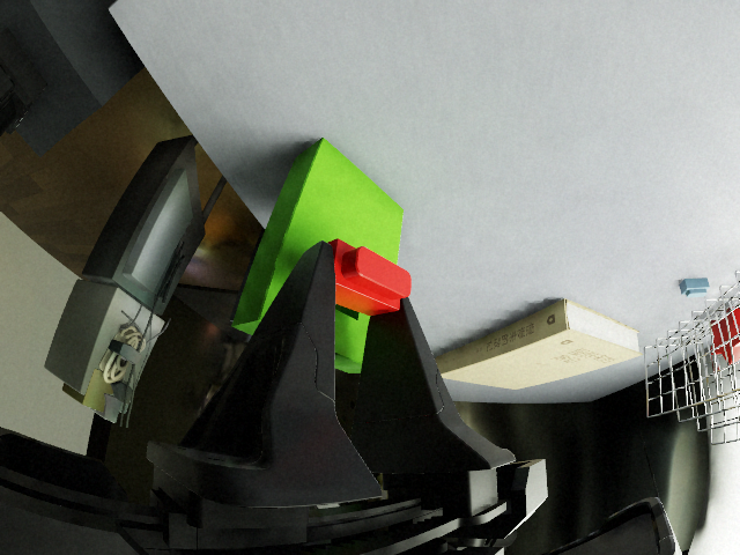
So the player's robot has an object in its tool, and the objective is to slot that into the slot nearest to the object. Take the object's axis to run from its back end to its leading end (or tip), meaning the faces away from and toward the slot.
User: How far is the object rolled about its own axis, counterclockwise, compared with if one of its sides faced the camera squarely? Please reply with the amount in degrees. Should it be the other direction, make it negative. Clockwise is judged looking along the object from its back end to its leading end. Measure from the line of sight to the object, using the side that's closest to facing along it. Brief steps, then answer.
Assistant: Across its leading end, its midline runs from [338, 305] to [342, 267]
Square to the camera, that would run from [345, 305] to [335, 265]
So it's rolled about 30° clockwise
Final answer: -30

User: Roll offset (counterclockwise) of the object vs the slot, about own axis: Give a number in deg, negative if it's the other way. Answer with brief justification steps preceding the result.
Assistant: Across its leading end, its midline runs from [338, 305] to [342, 267]
Matched to the slot, that would run from [336, 304] to [344, 268]
So it's rolled about 7° counterclockwise
Final answer: 7

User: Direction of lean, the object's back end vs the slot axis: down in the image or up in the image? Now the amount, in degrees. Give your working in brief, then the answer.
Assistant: Leading end at [340, 285]
20 mm back along its center line: [382, 274]
If it were straight, that would be at [382, 273]
The difference has a component of 0.6 px down in the image
At about 3.12 px/mm, that's 0.6 / 3.12 = 0.2 mm
Its back end leans asin(0.2 / 20) = 1° that way, so its leading end points up in the image
Final answer: 1 degree down

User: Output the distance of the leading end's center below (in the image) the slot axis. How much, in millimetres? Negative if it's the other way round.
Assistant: 0.2

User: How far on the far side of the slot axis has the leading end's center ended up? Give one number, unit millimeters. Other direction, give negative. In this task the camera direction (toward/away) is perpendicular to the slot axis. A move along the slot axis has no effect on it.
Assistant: -8.8
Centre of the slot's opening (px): [332, 287]
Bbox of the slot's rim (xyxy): [295, 250, 363, 320]
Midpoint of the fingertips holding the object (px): [350, 267]
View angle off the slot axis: 44 degrees
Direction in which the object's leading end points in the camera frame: [-0.73, 0.20, 0.65]
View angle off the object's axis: 44 degrees
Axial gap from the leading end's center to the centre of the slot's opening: 13.4 mm
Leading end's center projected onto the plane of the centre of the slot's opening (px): [317, 292]
